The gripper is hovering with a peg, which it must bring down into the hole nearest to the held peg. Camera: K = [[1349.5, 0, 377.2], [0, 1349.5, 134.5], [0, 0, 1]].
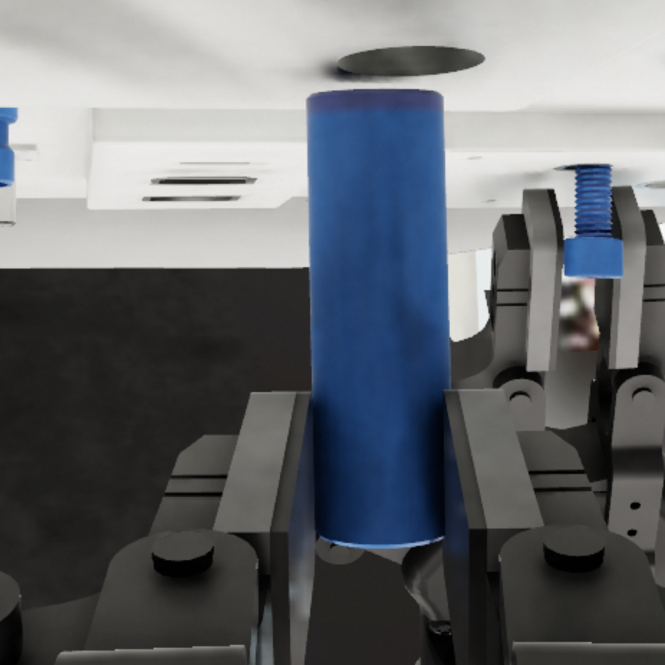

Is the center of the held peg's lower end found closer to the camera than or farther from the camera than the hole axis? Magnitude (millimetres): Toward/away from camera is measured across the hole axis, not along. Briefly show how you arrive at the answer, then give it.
Leading end at (374, 93), hole at (411, 62)
Gap along the axis ≈ 2.9 mm
Pushed straight in, it lands at (374, 69)
Its miss has a component of 5.5 px farther from the camera
Scale that way ≈ 1.75 px/mm
Offset = 5.5 / 1.75 = 3.1 mm
Answer: Farther, 3.1 mm

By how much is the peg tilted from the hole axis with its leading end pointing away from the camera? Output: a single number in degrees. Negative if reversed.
-6

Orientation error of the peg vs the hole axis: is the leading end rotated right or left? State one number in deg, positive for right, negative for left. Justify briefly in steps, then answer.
Leading end at (374, 93)
50 mm back along its center line: (382, 529)
If it were straight, that would be at (388, 538)
The difference has a component of 6.6 px left
At about 8.89 px/mm, that's 6.6 / 8.89 = 0.7 mm
Its back end leans asin(0.7 / 50) = 1° that way, so its leading end points right
Answer: +1
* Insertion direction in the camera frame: [-0.03, -0.99, 0.15]
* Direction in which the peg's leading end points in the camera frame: [-0.02, -1.00, 0.05]
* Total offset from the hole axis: 5.3 mm
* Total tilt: 6°
